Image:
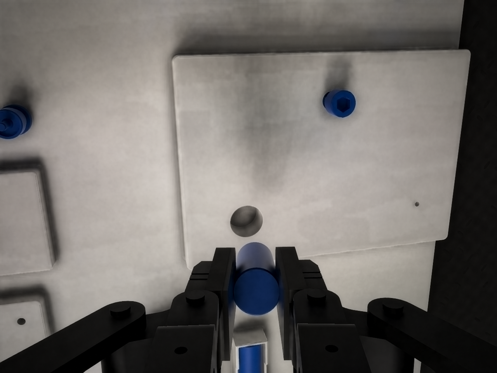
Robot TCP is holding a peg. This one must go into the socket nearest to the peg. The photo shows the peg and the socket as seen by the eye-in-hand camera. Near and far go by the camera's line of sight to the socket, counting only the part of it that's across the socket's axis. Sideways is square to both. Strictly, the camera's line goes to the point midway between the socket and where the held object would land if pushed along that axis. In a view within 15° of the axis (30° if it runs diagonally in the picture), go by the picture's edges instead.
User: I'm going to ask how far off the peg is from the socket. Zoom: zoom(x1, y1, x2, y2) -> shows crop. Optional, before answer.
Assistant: zoom(150, 160, 360, 370)
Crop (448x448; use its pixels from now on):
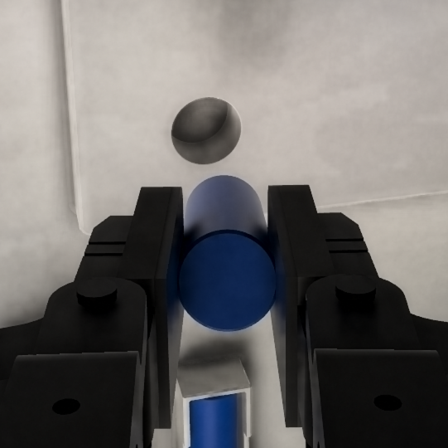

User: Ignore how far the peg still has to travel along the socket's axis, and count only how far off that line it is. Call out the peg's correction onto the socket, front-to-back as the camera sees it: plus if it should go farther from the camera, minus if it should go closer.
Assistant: -2.2 mm

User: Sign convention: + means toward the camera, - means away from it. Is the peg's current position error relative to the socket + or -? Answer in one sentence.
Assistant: The error is -.

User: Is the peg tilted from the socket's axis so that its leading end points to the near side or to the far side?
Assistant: far side

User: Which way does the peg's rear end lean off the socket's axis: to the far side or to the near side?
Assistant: near side

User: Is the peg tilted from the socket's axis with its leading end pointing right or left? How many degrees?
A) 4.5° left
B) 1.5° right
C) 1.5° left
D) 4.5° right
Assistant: D

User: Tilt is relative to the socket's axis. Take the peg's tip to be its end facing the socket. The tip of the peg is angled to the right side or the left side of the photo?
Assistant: It is angled to the right side.

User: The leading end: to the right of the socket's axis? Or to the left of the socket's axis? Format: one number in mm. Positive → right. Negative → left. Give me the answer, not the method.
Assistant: -5.5

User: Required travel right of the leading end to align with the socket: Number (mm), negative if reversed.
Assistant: +5.5

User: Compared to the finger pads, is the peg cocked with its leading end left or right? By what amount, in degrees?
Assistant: 0.7° left
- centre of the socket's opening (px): [206, 131]
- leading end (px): [223, 213]
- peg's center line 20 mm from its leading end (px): [225, 236]
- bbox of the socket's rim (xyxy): [171, 97, 240, 163]
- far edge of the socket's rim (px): [222, 159]
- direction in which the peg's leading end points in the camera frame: [0.00, -0.04, 1.00]

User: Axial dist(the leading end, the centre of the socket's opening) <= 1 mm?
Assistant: no
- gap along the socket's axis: 33.7 mm
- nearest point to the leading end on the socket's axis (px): [242, 191]
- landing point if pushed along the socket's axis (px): [190, 150]
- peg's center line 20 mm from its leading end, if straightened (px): [249, 261]
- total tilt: 19.4°
